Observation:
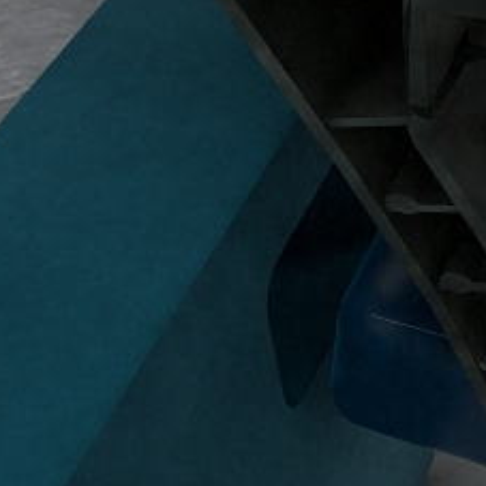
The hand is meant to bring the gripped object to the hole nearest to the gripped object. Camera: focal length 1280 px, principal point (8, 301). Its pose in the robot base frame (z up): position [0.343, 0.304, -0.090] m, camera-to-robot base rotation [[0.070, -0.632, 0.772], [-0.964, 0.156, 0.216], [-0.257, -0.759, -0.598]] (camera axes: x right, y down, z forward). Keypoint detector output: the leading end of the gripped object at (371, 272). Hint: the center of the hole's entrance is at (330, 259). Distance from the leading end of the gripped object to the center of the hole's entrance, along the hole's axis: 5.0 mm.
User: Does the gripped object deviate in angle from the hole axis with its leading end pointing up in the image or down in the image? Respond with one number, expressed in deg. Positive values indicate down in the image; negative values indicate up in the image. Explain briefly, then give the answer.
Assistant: Leading end at (371, 272)
10 mm back along its center line: (452, 294)
If it were straight, that would be at (452, 283)
The difference has a component of 11.3 px down in the image
At about 8.23 px/mm, that's 11.3 / 8.23 = 1.4 mm
Its tail end leans asin(1.4 / 10) = 8° that way, so its leading end points up in the image
Final answer: -8

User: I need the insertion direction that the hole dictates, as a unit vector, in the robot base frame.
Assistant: [0.45, 0.89, 0.00]

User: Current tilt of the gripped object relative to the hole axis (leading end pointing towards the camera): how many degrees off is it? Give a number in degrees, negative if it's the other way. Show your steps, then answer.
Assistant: If it were straight, the gripped object would be seen about 73° from end-on
It's seen about 80° from end-on
Its tail end leans 80 - 73 = 7° farther from the camera, so its leading end points closer to the camera
Final answer: 7

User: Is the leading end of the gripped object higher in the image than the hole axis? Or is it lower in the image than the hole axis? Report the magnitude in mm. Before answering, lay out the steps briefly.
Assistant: Leading end at (371, 272), hole at (330, 259)
Gap along the axis ≈ 5.0 mm
Pushed straight in, it lands at (333, 266)
Its miss has a component of 6.7 px down in the image
Scale that way ≈ 7.88 px/mm
Offset = 6.7 / 7.88 = 0.9 mm
Final answer: Lower, 0.9 mm

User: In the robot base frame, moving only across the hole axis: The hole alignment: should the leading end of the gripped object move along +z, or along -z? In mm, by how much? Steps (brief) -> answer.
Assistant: Move down in the image ≈ -0.9 mm, along [-0.59, 0.30, -0.75]
Move farther from the camera ≈ -1.5 mm, along [0.67, -0.34, -0.66]
z: -0.9 × -0.75 + -1.5 × -0.66 = 1.7 mm
Final answer: +z, 1.7 mm
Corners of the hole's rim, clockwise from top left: (369, 100), (385, 237), (289, 425), (261, 286)
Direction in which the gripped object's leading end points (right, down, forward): [-0.87, -0.28, 0.41]
